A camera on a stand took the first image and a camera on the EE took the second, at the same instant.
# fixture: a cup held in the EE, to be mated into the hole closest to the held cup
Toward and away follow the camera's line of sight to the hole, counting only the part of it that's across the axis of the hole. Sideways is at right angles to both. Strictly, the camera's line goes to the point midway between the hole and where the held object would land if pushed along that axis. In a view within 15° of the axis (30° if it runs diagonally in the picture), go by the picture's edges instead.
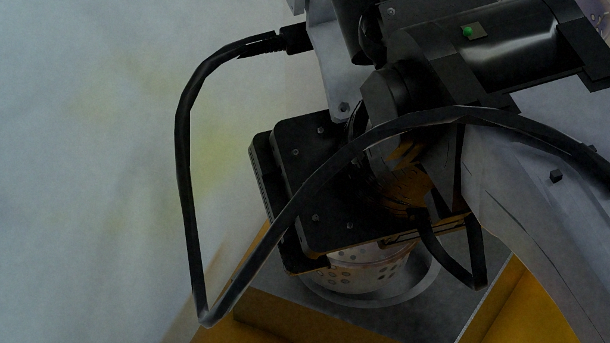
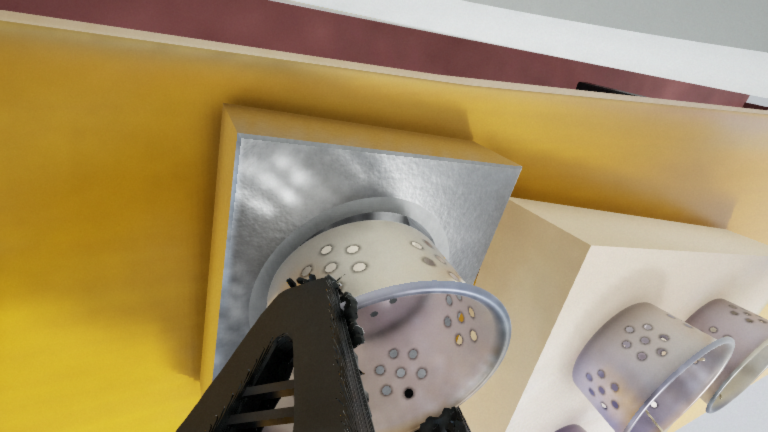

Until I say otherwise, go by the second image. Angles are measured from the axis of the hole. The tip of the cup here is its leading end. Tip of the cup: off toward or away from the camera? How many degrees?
Toward, 2°
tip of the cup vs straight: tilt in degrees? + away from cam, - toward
-2°
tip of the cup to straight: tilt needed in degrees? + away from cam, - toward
+2°
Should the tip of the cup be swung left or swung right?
It should be swung left.
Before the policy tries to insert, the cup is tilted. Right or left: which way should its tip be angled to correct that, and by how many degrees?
Left, 10 degrees
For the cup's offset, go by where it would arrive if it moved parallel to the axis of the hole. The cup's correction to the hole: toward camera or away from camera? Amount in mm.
Away from camera, 8.7 mm.
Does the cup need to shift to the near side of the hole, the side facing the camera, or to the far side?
far
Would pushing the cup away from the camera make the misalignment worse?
No
